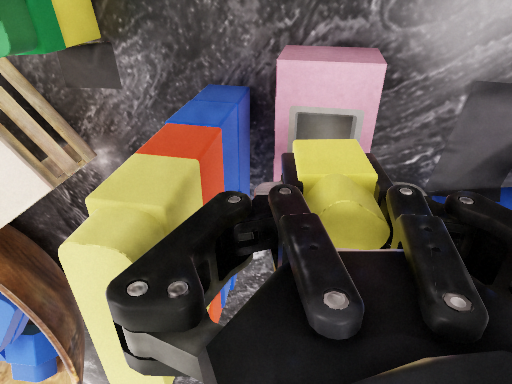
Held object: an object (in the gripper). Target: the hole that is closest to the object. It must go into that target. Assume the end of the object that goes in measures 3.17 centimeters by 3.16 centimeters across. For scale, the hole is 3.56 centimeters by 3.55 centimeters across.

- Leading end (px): (322, 168)
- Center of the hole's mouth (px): (322, 141)
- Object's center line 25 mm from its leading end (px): (330, 192)
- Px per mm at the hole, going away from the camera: 1.5
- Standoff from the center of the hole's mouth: 37 mm
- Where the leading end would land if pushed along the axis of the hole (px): (324, 138)

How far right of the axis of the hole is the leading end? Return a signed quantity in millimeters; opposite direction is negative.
1

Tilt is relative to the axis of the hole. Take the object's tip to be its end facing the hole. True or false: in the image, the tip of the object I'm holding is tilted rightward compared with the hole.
False

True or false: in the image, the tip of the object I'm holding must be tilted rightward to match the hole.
True

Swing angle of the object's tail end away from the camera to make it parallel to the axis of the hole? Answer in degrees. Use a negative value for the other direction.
2

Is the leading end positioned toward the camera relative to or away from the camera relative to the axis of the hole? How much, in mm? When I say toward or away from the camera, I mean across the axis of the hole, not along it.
2 mm toward

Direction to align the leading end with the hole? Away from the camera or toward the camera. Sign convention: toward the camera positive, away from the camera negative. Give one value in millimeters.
-2

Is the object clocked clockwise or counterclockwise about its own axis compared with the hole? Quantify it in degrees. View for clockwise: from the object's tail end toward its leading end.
2° counterclockwise

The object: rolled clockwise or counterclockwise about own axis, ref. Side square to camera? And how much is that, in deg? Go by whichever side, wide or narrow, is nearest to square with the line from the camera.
19° clockwise
